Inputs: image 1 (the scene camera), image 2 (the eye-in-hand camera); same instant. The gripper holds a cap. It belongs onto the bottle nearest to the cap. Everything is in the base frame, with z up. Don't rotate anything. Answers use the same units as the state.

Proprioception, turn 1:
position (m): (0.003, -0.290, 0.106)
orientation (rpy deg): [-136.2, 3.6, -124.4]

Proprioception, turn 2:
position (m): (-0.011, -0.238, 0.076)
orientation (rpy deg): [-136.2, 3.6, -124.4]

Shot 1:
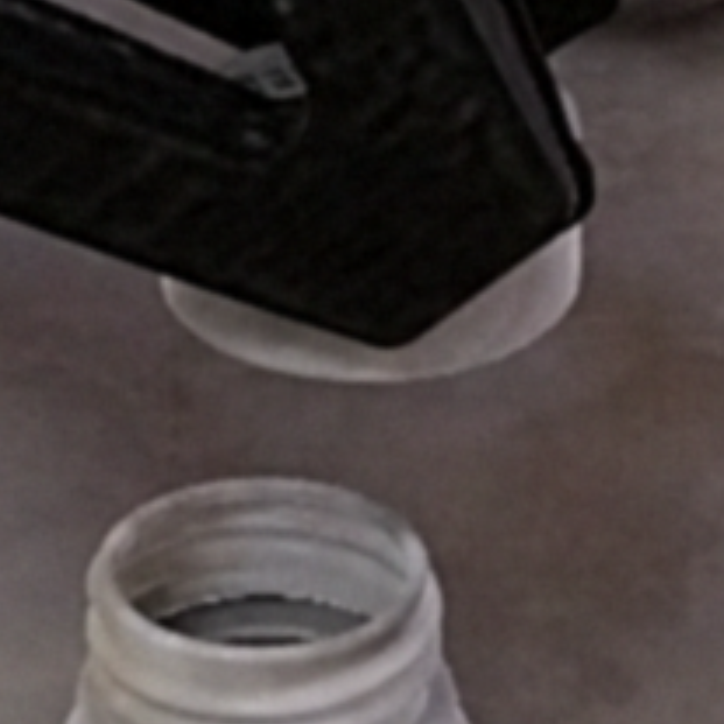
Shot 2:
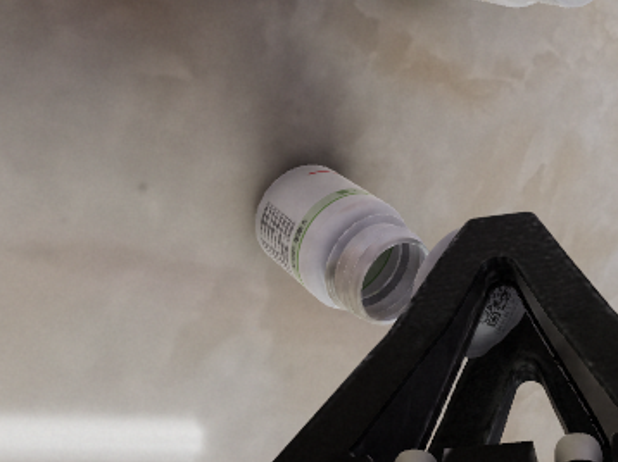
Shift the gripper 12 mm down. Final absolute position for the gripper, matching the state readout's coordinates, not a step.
(-0.011, -0.238, 0.064)
